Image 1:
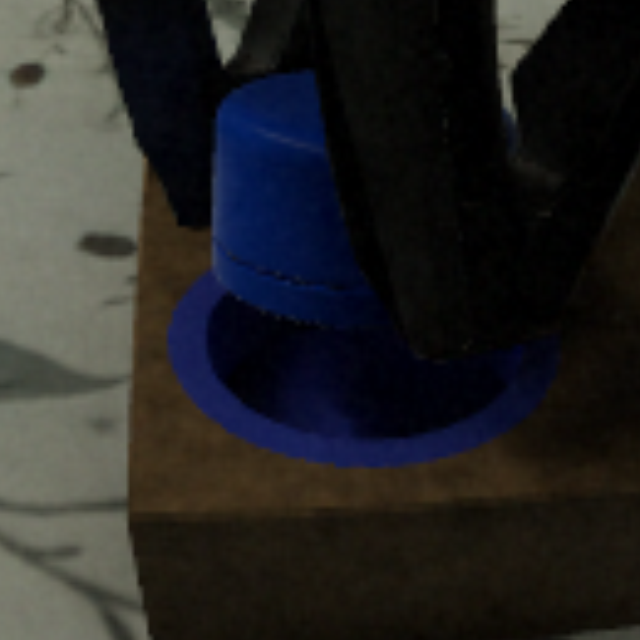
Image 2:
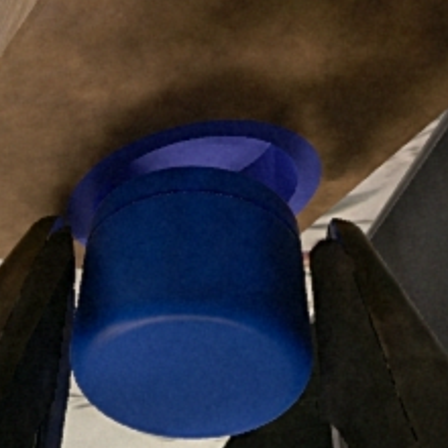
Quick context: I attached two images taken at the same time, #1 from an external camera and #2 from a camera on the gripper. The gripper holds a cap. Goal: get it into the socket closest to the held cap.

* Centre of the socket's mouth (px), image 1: [363, 336]
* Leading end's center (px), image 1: [365, 271]
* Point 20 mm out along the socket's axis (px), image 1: [360, 167]
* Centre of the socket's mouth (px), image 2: [197, 199]
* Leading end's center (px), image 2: [194, 239]
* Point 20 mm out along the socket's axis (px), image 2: [223, 353]
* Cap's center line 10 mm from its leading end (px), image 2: [192, 313]
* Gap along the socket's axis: 6.4 mm
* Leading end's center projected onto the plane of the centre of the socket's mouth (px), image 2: [187, 195]
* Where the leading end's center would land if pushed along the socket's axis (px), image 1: [366, 323]
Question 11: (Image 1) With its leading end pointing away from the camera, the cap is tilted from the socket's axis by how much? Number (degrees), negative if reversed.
-14
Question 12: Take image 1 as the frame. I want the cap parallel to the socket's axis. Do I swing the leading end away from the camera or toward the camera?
Away
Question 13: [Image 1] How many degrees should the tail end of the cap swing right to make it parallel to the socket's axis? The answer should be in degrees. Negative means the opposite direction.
-1
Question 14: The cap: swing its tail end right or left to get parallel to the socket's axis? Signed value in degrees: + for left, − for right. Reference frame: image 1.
1
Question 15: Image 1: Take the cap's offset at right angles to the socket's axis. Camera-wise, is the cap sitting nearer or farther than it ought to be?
farther
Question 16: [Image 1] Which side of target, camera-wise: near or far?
Far.
